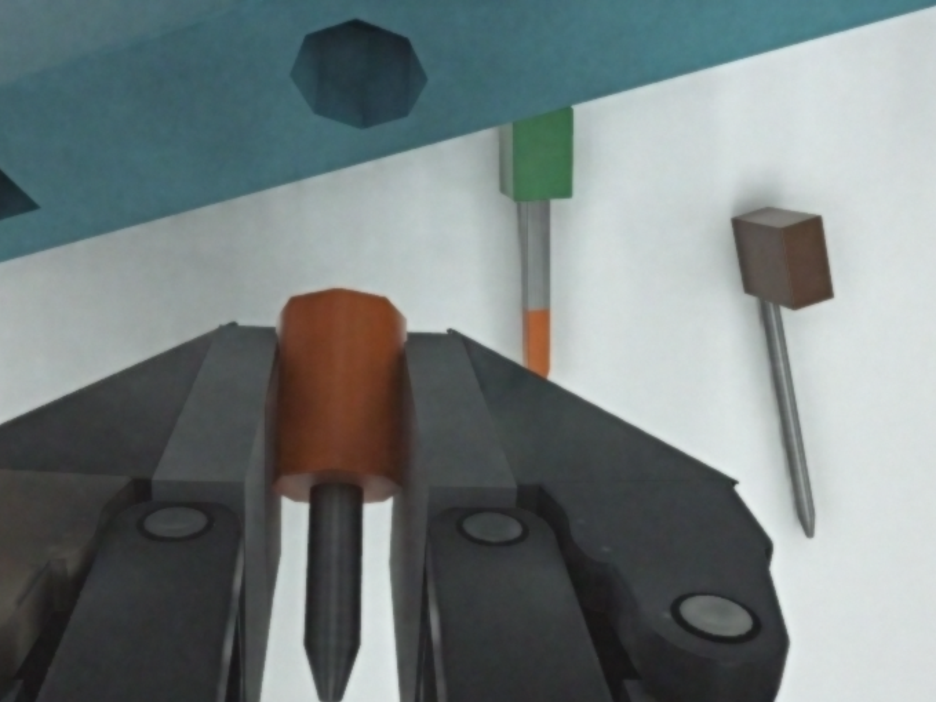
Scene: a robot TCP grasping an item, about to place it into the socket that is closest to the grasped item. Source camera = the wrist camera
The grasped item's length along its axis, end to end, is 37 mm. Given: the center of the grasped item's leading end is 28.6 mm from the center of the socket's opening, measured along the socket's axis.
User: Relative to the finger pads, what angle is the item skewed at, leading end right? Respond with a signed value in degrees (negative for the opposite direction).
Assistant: 0
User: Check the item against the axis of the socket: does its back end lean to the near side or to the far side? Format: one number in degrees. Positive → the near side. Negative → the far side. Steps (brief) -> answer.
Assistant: If it were straight, the item would be seen about 54° from end-on
It's seen about 64° from end-on
Its back end leans 64 - 54 = 10° to the far side, so its leading end points to the near side
Answer: -10
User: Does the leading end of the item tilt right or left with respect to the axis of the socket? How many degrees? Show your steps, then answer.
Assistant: Leading end at (341, 316)
30 mm back along its center line: (332, 621)
If it were straight, that would be at (319, 607)
The difference has a component of 15.4 px right
At about 11.65 px/mm, that's 15.4 / 11.65 = 1.3 mm
Its back end leans asin(1.3 / 30) = 2° that way, so its leading end points left
Answer: left, 2°
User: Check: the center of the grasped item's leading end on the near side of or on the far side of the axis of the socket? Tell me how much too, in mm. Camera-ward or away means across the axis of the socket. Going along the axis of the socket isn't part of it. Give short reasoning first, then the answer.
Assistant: Leading end at (341, 316), socket at (359, 77)
Gap along the axis ≈ 28.6 mm
Pushed straight in, it lands at (357, 114)
Its miss has a component of 36.8 px to the far side
Scale that way ≈ 6.9 px/mm
Offset = 36.8 / 6.9 = 5.3 mm
Answer: far side, 5.3 mm
